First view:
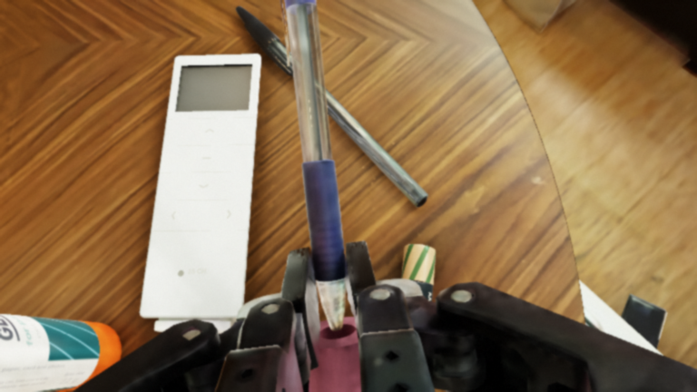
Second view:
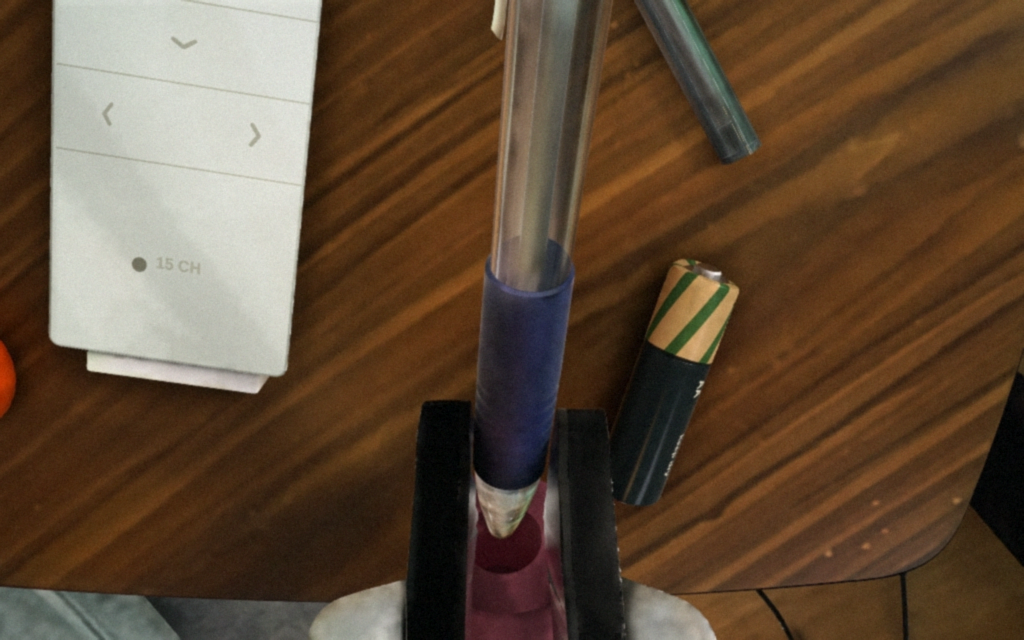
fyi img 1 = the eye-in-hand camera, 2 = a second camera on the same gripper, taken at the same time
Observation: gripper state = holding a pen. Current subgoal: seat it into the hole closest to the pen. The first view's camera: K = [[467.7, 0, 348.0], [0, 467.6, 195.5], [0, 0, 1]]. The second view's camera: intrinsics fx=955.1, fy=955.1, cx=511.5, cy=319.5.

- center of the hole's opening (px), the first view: (337, 331)
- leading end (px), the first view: (336, 329)
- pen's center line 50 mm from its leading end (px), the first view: (320, 184)
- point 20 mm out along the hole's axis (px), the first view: (329, 273)
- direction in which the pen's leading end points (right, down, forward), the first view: [0.10, 0.98, 0.16]
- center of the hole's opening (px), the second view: (503, 538)
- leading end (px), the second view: (501, 528)
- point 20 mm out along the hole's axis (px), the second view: (507, 455)
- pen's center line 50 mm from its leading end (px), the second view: (525, 308)
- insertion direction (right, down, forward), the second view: [-0.04, 0.75, 0.66]
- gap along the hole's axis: 0 mm
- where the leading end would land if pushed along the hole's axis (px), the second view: (501, 529)
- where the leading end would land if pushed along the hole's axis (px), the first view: (336, 329)
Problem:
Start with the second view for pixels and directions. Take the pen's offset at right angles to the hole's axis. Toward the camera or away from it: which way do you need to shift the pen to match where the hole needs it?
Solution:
Toward
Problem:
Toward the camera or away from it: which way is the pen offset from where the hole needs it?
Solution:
Away
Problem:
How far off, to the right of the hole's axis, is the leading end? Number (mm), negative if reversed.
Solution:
0
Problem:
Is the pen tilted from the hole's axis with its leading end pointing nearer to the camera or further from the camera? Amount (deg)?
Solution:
further, 5°
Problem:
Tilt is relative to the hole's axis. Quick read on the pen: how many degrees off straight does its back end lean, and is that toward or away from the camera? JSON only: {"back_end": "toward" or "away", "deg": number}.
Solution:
{"back_end": "toward", "deg": 5}
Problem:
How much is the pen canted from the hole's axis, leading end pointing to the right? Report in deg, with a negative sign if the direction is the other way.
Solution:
-2
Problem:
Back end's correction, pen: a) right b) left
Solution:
b
